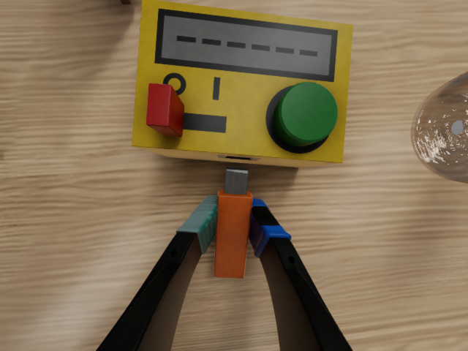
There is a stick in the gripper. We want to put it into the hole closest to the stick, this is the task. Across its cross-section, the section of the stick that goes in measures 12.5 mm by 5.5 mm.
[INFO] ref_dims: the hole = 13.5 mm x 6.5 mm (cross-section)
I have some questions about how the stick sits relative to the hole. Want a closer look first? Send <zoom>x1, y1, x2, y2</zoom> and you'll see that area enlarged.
<zoom>140, 130, 290, 280</zoom>
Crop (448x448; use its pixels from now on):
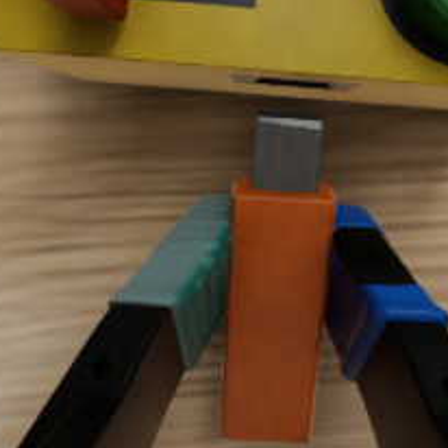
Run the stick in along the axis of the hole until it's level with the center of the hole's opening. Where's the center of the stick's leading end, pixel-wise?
(292, 80)
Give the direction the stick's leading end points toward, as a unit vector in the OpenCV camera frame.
[0.07, -0.96, -0.25]
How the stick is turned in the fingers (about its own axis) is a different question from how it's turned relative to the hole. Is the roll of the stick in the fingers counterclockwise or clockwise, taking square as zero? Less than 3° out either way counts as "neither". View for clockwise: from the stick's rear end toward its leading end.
neither
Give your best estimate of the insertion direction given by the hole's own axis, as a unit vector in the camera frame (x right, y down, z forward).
[0.07, -1.00, 0.00]
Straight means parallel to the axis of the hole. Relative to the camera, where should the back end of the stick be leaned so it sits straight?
Toward the camera
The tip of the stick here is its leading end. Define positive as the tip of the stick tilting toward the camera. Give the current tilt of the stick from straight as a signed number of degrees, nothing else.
14.4
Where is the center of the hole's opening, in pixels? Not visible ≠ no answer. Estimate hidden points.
(293, 83)
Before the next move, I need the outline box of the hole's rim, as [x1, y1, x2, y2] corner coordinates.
[255, 78, 333, 88]
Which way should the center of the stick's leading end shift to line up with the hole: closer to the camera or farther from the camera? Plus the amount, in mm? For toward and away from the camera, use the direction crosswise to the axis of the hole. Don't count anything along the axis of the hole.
Unclear from this view: somewhere between 0 mm and 16 mm farther. I'd look again from closer, or from another side.
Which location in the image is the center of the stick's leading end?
(289, 115)
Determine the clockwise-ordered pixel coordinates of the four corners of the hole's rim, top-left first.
(255, 78), (333, 84), (327, 88), (256, 82)
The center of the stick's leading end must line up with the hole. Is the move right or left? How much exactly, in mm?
0 mm
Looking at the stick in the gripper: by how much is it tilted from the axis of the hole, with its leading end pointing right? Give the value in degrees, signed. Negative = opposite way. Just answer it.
0.3
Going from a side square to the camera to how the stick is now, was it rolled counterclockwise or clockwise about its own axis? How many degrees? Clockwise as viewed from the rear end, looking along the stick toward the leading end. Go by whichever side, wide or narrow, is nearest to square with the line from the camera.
2.3° clockwise
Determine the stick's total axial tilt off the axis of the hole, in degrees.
14.4
